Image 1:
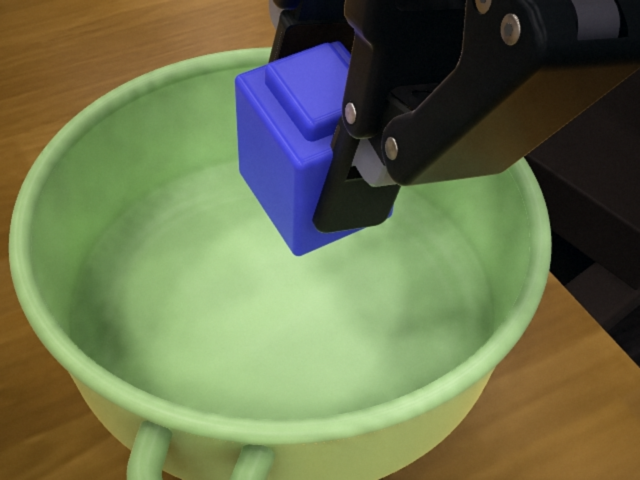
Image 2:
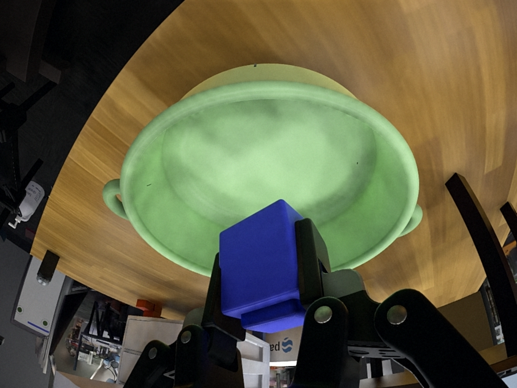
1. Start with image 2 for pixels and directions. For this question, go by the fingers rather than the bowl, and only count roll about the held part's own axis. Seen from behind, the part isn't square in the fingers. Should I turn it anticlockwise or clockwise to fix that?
clockwise

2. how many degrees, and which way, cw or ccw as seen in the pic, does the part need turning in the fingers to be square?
7° cw

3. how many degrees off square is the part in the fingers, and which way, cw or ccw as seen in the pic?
7° ccw

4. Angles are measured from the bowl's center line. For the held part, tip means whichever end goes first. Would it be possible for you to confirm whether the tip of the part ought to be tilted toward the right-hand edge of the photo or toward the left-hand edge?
It ought to be tilted toward the right-hand edge.

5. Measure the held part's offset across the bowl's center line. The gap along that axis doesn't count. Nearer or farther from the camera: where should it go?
farther

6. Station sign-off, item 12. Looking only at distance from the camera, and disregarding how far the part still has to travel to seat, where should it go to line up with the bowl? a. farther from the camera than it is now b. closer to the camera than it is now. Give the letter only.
a

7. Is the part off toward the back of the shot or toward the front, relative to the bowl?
Toward the front
